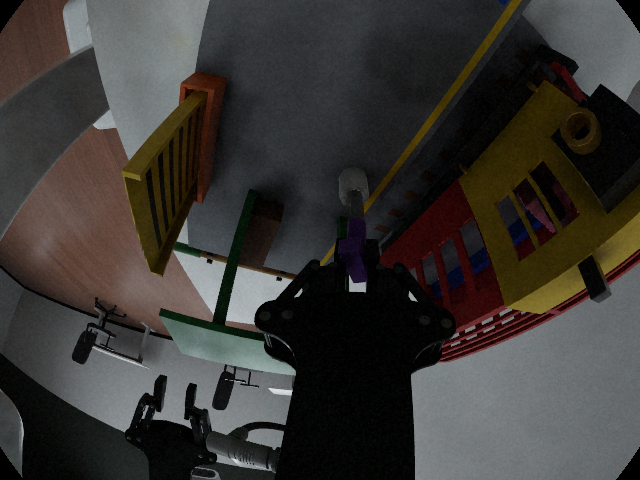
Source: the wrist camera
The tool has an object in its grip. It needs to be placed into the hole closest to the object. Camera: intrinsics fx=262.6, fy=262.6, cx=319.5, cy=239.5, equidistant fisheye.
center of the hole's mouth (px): (354, 197)
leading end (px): (357, 199)
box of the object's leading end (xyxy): [351, 195, 362, 203]
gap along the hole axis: 8.1 mm
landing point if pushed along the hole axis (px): (356, 192)

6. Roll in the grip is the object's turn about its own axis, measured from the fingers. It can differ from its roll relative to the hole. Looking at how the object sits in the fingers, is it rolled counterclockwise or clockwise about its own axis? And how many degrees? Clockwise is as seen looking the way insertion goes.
Can't tell exactly from this view: somewhere between 5.0 deg clockwise and 27.0 deg counterclockwise. A closer look or another angle would help.

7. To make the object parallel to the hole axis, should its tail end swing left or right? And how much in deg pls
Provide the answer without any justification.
right, 3.5 deg

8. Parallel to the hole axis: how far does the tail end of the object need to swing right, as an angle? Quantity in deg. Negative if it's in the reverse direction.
3.5

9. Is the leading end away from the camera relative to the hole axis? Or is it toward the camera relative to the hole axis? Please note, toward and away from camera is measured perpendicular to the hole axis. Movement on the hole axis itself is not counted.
toward

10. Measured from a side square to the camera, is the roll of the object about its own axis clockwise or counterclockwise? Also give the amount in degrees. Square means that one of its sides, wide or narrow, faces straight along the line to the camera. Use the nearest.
Can't tell exactly from this view: probably between 8.0 deg counterclockwise and 40.0 deg counterclockwise. A closer look or another angle would help.
